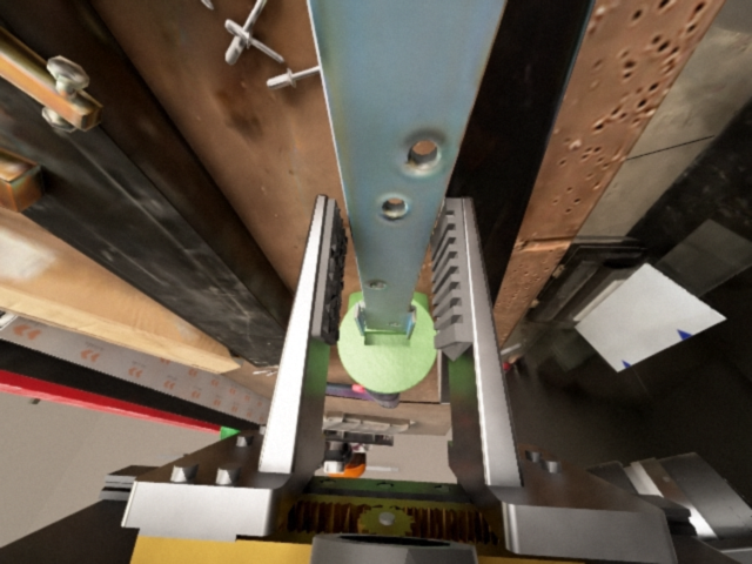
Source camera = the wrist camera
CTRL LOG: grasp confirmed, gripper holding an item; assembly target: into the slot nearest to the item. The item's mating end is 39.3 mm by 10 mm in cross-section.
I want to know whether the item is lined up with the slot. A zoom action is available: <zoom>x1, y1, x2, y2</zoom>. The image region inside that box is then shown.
<zoom>340, 250, 460, 370</zoom>
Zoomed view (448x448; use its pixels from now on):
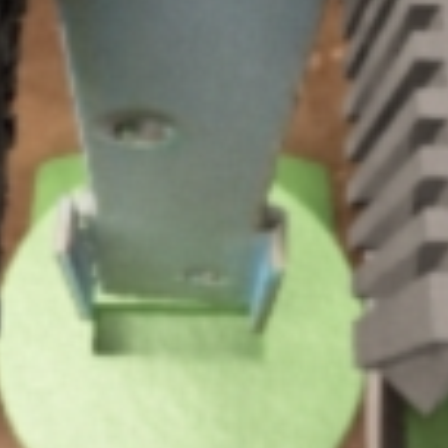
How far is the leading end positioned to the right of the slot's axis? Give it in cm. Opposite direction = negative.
-0.1
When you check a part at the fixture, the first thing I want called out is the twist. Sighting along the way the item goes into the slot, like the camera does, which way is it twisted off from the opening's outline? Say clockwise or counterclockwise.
clockwise
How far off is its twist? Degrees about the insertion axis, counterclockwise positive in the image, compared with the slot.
-3
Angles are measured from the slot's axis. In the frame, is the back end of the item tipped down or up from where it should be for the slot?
up
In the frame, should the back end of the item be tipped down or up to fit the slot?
down
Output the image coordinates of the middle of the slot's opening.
(178,330)
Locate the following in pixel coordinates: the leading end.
(173,306)
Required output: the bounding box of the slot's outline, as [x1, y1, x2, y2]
[91, 302, 264, 358]
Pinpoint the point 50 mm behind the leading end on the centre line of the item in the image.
(174,238)
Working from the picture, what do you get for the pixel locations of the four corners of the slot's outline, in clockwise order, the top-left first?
(94,302), (263,305), (264,358), (91,355)
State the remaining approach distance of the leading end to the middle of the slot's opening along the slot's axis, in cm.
Can't tell exactly when looking along the axis: probably 1.8 to 4.2 cm. A look from the side would settle it.
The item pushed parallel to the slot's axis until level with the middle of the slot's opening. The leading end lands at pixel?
(175,329)
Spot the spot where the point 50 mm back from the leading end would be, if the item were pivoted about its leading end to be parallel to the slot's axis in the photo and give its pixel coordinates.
(168,250)
